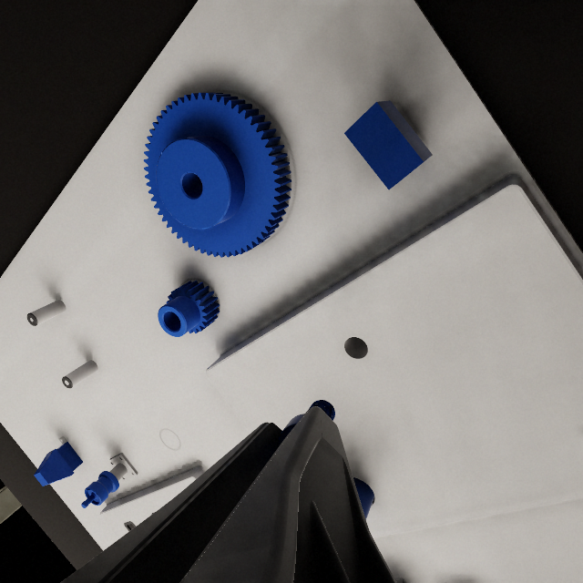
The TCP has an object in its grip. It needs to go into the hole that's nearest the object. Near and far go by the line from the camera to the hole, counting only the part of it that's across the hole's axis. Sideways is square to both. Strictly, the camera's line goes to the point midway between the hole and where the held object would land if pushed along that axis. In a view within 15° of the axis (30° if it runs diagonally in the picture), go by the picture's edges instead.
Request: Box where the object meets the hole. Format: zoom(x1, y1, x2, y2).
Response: zoom(250, 330, 390, 470)
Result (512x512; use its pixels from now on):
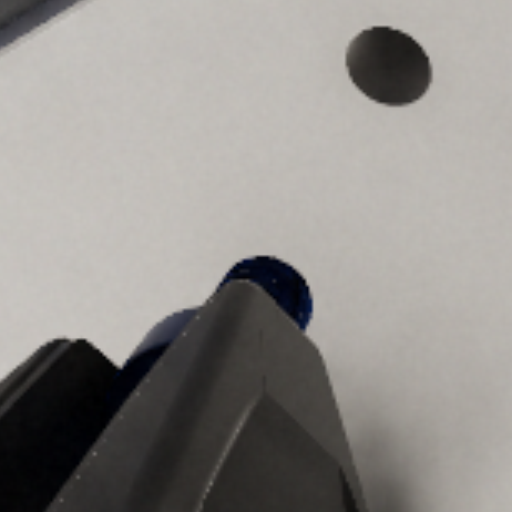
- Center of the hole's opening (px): (387, 66)
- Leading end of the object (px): (265, 301)
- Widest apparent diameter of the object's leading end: 98 px
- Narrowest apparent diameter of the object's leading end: 89 px
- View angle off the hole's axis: 34.2°
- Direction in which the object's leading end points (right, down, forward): [0.25, -0.07, 0.96]
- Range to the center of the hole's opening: 17.3 cm
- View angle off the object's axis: 21.6°
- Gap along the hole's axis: 35.9 mm
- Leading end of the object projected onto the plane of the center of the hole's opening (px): (390, 95)

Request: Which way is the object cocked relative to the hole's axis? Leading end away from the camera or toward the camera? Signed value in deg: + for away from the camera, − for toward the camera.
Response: 21.5

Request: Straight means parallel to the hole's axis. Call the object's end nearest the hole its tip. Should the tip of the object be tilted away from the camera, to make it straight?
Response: No

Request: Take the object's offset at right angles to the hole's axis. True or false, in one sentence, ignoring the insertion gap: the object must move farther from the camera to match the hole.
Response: False, it must not move farther from the camera.

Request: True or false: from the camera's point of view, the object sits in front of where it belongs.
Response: False

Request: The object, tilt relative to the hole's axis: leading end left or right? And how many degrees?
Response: Left, 0.1°

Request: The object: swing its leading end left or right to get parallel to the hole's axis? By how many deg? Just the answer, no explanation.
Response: Right, 0.1°

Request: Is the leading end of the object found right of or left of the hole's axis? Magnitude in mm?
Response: Right, 1.8 mm
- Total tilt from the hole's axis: 21.5°
